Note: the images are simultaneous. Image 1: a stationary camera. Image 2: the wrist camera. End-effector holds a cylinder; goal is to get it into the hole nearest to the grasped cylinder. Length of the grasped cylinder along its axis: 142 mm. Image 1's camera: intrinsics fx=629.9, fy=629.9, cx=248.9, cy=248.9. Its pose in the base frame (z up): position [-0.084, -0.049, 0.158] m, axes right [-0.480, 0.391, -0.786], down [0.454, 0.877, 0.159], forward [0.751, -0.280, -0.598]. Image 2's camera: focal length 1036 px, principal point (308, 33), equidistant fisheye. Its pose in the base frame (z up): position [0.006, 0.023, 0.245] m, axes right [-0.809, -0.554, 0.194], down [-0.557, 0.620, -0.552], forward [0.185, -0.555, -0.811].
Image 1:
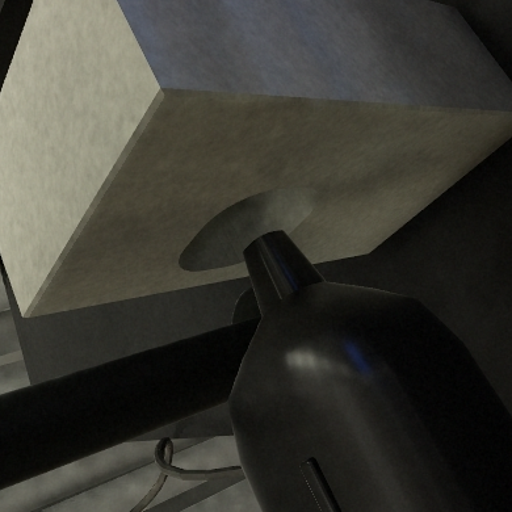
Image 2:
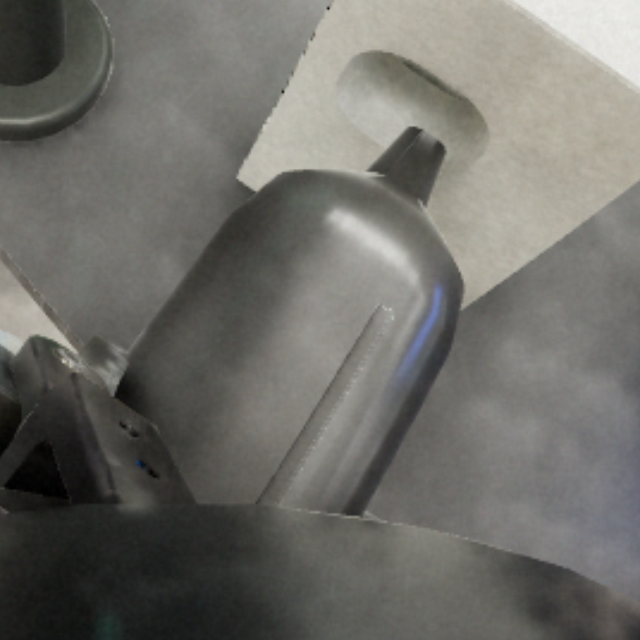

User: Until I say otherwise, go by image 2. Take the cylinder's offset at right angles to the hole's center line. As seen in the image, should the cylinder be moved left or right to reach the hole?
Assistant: Left
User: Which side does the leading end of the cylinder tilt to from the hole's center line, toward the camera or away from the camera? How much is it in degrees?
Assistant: 1.4 degrees toward
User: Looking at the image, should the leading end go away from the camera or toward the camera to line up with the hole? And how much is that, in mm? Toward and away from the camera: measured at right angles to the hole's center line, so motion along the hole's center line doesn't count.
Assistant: 2 mm away
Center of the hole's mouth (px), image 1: (249, 231)
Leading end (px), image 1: (263, 243)
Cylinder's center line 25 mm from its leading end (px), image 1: (320, 348)
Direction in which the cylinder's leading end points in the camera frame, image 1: [-0.44, -0.84, 0.32]
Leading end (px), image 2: (423, 144)
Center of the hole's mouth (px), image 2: (410, 115)
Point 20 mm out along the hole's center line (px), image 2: (363, 190)
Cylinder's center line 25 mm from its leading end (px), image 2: (362, 244)
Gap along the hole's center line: 6 mm
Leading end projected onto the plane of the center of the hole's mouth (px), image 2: (435, 123)
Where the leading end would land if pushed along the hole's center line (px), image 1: (251, 220)
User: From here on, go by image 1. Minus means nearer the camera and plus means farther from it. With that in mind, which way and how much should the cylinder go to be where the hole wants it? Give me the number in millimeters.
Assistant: +5 mm
